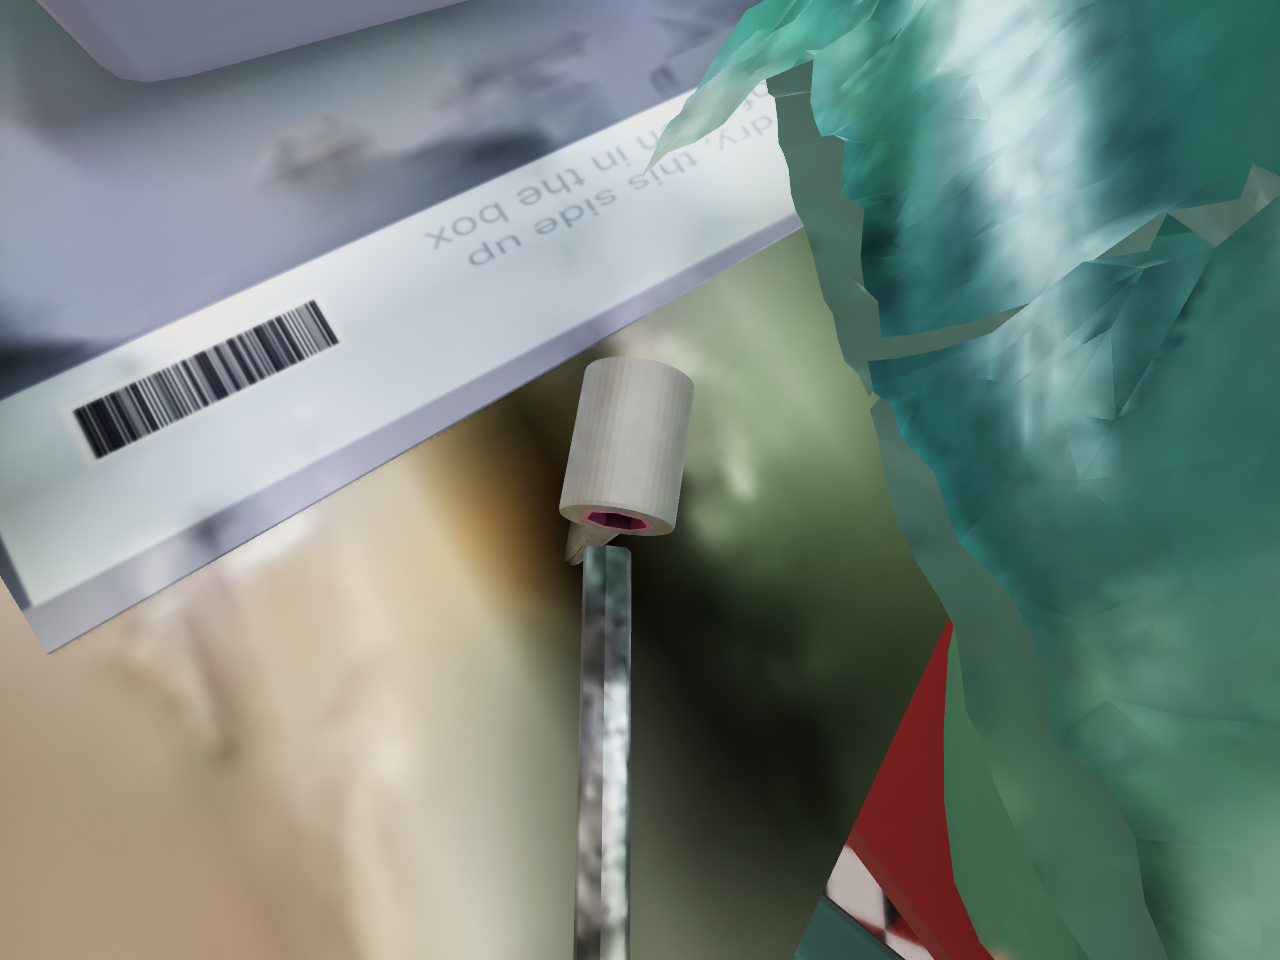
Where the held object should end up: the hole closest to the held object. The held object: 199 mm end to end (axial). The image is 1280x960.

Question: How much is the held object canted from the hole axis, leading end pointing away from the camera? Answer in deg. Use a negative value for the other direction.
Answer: 0.0
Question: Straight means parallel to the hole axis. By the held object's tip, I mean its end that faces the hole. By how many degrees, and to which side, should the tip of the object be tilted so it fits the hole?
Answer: 8.4° to the right
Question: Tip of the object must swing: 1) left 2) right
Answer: 2
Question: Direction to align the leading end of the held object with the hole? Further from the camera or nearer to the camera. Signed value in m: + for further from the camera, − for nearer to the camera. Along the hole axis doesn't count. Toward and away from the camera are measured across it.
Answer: 0.0043
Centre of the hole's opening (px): (616, 521)
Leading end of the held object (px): (607, 549)
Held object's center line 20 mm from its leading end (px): (604, 706)
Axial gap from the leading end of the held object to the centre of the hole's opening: 0.0050 m
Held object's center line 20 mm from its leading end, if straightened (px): (581, 704)
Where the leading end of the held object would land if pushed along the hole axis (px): (613, 513)
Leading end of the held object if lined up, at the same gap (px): (610, 555)
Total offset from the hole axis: 0.0043 m
